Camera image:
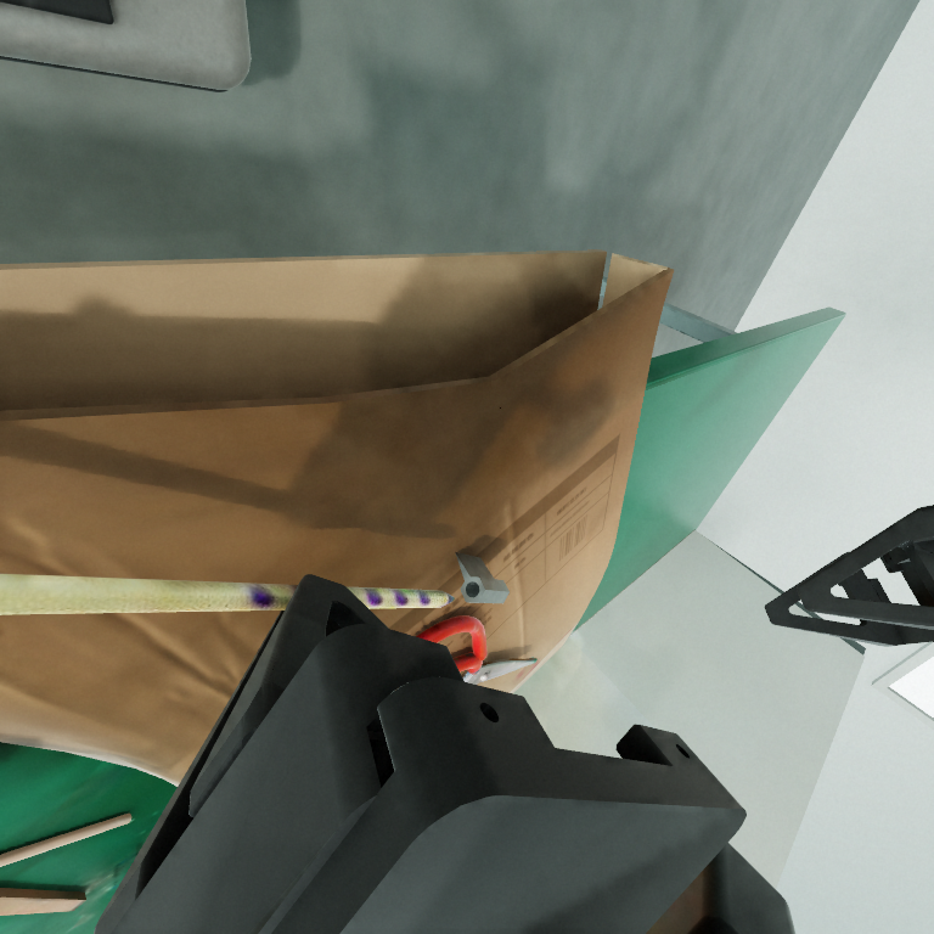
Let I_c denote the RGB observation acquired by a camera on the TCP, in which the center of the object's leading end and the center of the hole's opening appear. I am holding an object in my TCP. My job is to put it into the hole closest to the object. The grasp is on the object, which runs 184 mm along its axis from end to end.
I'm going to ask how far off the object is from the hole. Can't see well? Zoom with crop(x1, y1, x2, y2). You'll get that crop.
crop(390, 550, 520, 680)
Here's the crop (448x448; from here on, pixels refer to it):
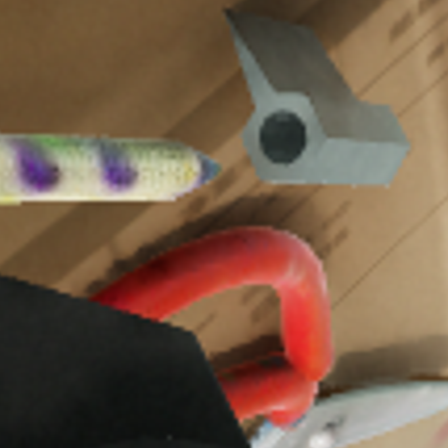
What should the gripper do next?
Swing the object's back end 3° toward the camera, pivoting on its leading end. Shift the object 5.0 mm up in the image and 4.7 mm away from the camera. Then slide it straight in.
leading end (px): (216, 169)
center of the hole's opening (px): (283, 137)
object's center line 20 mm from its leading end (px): (129, 168)
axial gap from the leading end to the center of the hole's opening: 28.3 mm
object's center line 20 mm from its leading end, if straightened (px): (137, 166)
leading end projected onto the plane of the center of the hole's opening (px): (309, 174)
